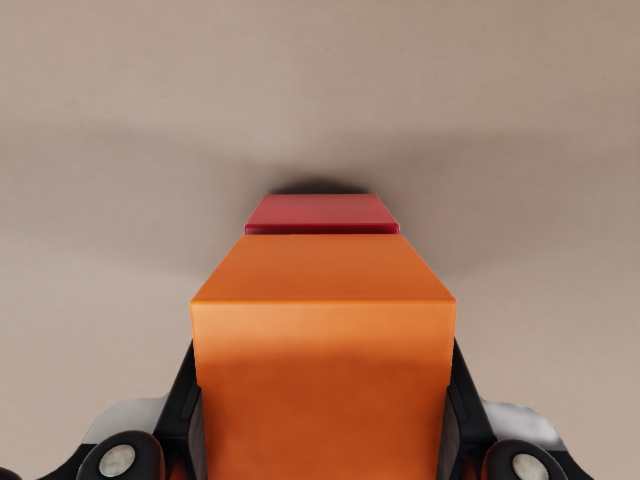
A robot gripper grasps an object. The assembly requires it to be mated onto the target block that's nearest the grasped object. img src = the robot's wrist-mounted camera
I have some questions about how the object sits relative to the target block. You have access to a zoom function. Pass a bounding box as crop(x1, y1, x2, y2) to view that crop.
crop(90, 100, 470, 480)
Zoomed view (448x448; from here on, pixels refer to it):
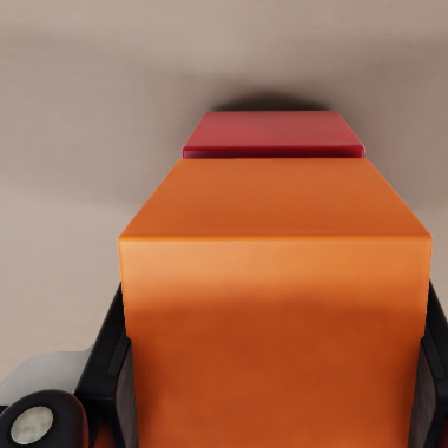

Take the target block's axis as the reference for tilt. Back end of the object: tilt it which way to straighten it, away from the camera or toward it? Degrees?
Away from the camera, 2.8°

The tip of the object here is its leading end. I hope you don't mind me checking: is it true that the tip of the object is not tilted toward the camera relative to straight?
Yes

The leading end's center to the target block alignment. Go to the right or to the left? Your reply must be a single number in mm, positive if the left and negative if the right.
-0.2

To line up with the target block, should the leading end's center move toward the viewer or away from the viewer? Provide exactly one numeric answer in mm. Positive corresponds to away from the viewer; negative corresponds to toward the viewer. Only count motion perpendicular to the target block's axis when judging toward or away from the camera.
-3.0

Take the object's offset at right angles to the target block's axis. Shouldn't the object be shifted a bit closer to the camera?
Yes

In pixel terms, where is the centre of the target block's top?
(273,231)

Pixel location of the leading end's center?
(273,245)

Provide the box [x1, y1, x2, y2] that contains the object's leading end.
[177, 157, 368, 324]

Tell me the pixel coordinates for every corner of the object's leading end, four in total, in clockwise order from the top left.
(177,158), (368,157), (359,324), (187,324)

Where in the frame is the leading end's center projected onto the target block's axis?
(273,235)

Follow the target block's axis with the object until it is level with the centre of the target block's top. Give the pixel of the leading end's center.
(273,240)
